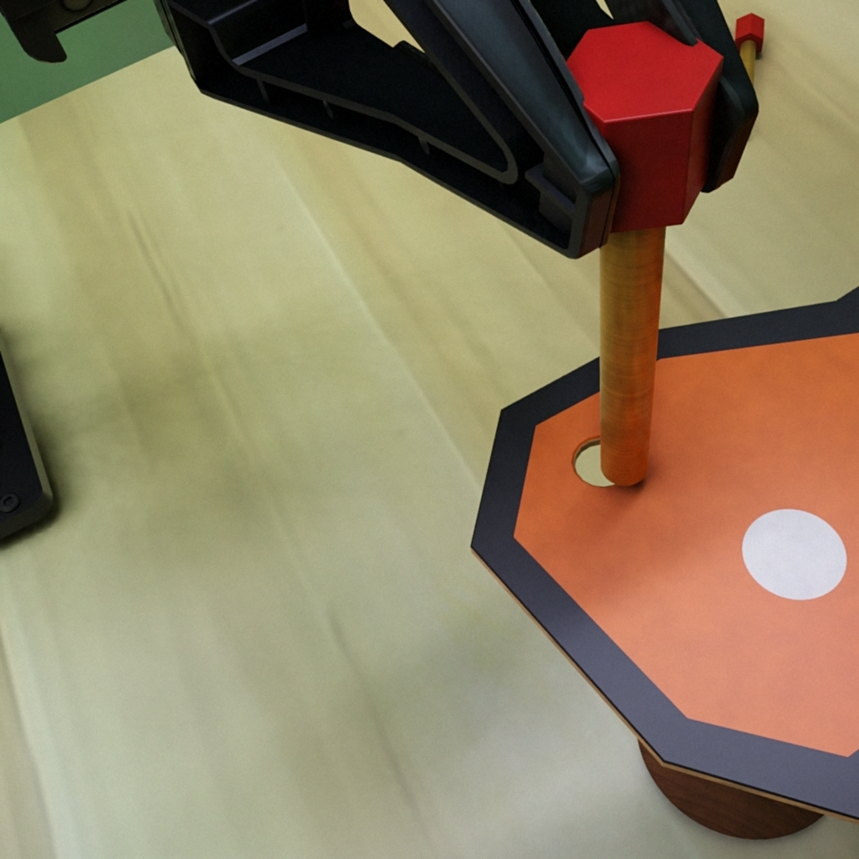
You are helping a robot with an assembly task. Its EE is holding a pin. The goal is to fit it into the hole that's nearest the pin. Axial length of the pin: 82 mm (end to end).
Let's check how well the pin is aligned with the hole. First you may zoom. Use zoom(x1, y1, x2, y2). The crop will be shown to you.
zoom(520, 340, 720, 540)
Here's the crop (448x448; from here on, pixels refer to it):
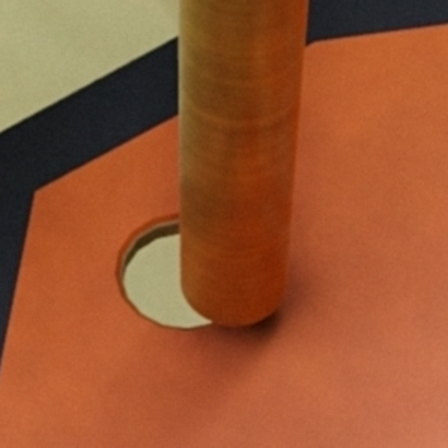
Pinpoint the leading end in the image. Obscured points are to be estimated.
(232, 289)
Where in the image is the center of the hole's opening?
(184, 270)
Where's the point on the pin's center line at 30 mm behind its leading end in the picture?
(240, 60)
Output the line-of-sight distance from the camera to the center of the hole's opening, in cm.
17.5 cm
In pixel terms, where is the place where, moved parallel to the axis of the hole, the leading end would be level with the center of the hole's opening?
(232, 305)
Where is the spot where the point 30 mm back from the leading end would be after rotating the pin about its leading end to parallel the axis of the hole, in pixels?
(244, 60)
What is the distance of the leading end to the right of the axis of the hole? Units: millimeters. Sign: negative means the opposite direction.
4
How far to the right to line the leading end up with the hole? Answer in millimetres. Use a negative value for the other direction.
-4
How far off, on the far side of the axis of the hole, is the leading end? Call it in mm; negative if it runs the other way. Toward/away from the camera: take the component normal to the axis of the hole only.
-3
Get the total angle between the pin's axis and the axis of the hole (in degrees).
0°
